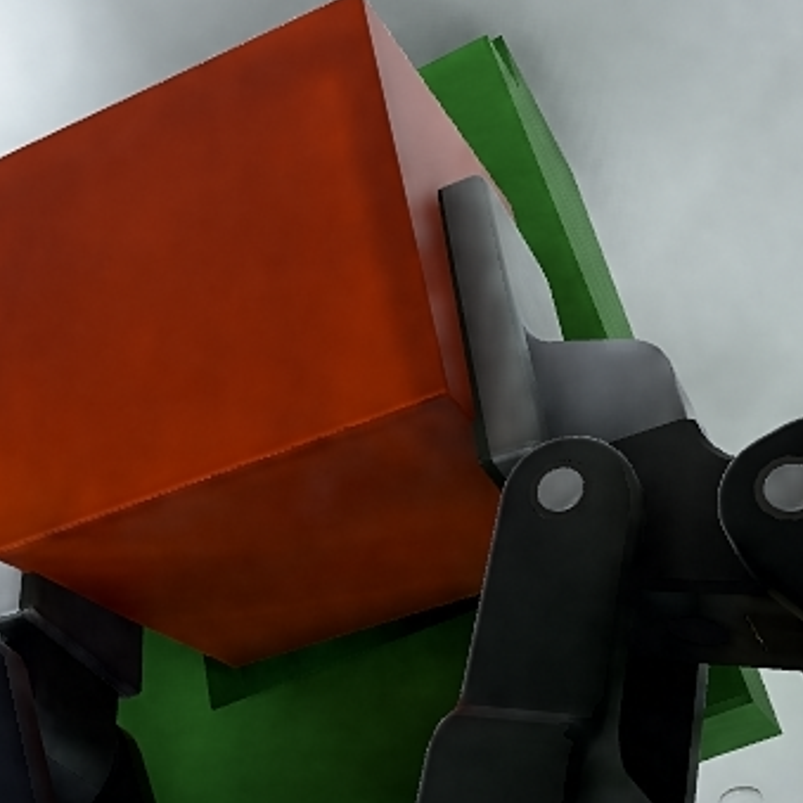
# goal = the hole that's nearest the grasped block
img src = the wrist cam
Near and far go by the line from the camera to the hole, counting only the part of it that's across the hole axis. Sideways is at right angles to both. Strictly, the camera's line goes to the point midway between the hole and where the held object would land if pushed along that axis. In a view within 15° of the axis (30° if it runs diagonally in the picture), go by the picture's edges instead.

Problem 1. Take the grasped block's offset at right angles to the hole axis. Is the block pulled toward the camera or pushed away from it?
pulled
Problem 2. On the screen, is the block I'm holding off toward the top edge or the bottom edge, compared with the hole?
top
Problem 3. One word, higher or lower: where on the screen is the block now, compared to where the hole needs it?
higher
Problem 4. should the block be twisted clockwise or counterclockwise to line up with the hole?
counterclockwise
